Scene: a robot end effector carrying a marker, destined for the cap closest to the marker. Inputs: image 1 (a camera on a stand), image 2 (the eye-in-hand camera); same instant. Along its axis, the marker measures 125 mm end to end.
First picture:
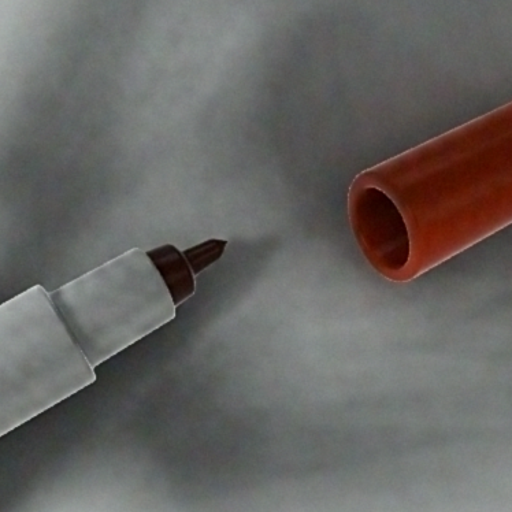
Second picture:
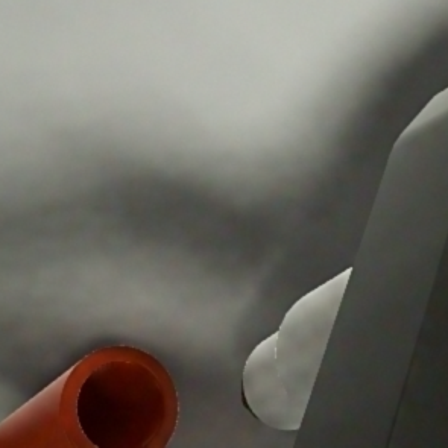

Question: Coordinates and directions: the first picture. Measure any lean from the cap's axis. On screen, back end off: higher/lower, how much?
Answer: Lower, 3°

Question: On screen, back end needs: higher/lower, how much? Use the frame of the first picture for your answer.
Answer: Higher, 3°

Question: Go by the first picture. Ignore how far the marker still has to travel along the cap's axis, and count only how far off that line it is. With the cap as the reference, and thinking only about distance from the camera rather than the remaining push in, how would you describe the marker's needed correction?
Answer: Closer to the camera

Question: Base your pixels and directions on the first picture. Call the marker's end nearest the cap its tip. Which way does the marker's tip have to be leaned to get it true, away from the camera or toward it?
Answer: Toward

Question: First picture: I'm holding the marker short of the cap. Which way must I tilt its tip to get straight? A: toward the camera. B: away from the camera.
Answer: A
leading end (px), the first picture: x=228, y=241
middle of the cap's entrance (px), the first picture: x=379, y=230
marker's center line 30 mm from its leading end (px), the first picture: x=44, y=346
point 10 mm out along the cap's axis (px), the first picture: x=316, y=262
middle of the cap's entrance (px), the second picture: x=122, y=405
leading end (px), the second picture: x=246, y=402
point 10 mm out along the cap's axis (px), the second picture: x=155, y=387
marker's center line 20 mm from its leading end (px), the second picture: x=314, y=368
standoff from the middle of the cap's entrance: 19 mm
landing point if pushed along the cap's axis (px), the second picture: x=177, y=436
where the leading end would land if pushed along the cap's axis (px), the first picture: x=348, y=179
